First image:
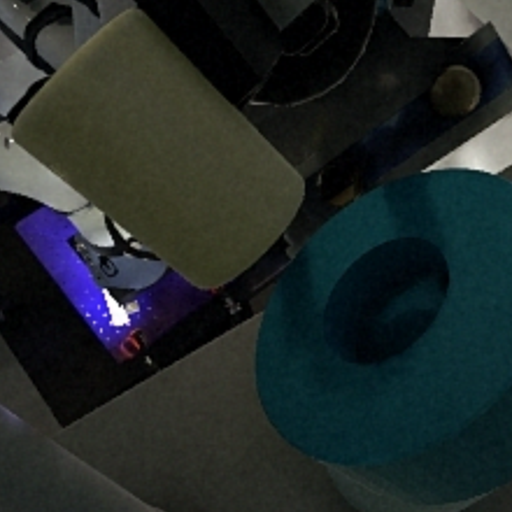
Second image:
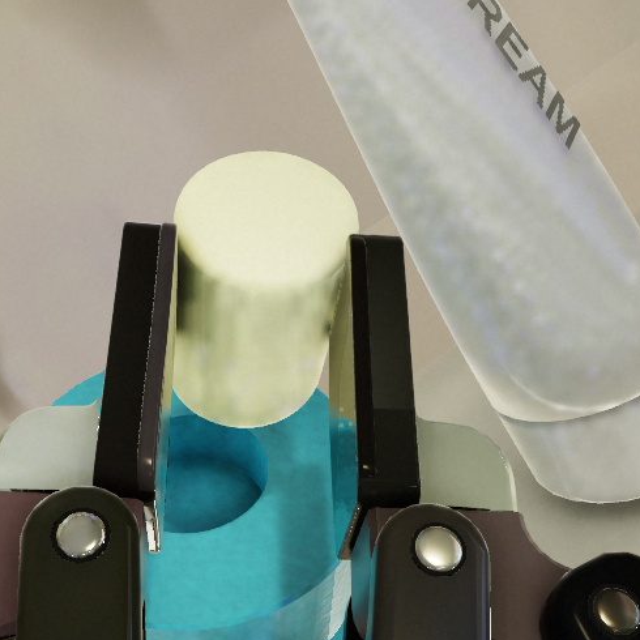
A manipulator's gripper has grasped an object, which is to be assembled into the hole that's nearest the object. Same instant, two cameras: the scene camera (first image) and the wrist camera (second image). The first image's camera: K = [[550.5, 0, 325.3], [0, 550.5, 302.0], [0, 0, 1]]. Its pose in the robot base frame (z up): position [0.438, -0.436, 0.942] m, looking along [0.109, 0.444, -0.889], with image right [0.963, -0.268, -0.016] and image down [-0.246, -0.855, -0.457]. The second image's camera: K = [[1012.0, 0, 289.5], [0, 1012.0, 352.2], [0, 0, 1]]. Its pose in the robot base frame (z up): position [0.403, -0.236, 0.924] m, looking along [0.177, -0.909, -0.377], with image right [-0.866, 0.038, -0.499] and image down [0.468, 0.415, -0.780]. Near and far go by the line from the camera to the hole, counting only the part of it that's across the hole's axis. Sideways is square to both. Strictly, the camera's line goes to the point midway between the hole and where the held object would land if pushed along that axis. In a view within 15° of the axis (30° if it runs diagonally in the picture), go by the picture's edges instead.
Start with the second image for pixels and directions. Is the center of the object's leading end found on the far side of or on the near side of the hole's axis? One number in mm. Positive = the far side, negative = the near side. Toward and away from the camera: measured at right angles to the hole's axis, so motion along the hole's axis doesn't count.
-1.3

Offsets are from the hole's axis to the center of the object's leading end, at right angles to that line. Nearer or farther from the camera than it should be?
nearer

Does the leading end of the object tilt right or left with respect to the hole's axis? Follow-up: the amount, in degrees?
Left, 3°

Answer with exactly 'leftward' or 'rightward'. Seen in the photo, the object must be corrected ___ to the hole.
leftward

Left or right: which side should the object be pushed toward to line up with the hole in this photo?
left

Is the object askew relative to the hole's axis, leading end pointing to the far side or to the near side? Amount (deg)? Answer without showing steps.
Far side, 12°
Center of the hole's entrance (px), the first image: [382, 297]
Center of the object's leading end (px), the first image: [252, 234]
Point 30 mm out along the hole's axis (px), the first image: [284, 196]
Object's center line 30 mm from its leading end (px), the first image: [104, 90]
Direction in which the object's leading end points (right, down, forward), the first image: [0.63, 0.62, 0.46]
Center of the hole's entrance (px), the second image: [191, 470]
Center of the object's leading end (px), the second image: [243, 364]
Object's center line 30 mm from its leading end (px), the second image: [259, 238]
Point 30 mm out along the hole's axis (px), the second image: [184, 345]
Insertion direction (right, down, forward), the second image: [-0.03, 0.74, 0.68]
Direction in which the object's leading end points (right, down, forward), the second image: [-0.11, 0.58, 0.81]
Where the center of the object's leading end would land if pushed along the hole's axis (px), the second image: [243, 474]
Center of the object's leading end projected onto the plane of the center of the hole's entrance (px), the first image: [341, 315]
